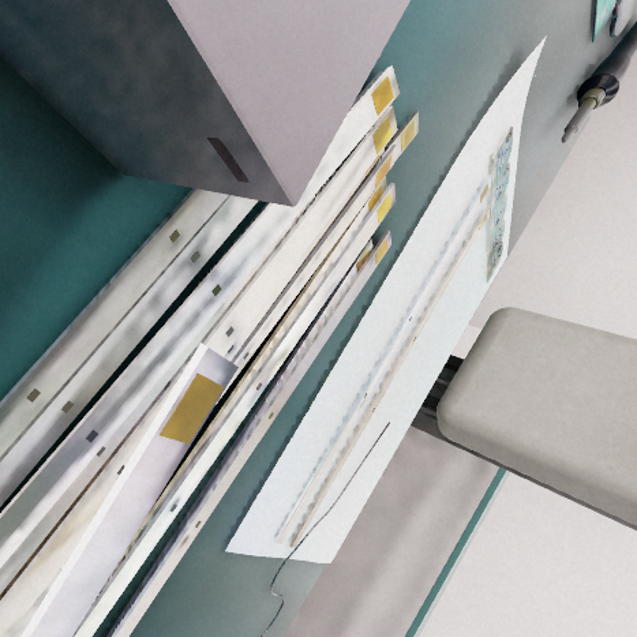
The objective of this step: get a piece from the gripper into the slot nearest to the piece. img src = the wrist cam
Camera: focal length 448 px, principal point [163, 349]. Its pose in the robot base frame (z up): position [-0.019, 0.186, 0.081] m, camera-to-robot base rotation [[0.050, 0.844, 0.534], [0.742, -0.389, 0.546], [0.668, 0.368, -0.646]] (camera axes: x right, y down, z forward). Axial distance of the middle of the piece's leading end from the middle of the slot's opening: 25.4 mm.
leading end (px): [221, 355]
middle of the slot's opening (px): [229, 161]
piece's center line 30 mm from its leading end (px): [106, 541]
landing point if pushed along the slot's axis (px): [311, 192]
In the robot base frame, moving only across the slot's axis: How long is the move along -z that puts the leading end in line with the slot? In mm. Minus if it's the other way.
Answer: 11.8
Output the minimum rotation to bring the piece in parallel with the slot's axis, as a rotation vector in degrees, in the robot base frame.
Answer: [-2, -2, 0]
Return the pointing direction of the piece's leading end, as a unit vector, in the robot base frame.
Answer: [-0.71, 0.70, 0.06]
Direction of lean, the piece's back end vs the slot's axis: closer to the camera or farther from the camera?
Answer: farther
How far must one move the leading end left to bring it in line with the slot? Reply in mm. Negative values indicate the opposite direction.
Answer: 12.2
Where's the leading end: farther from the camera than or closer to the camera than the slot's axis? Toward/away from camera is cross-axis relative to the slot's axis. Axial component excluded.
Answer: closer
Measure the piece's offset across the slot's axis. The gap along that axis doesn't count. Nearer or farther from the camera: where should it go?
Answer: farther
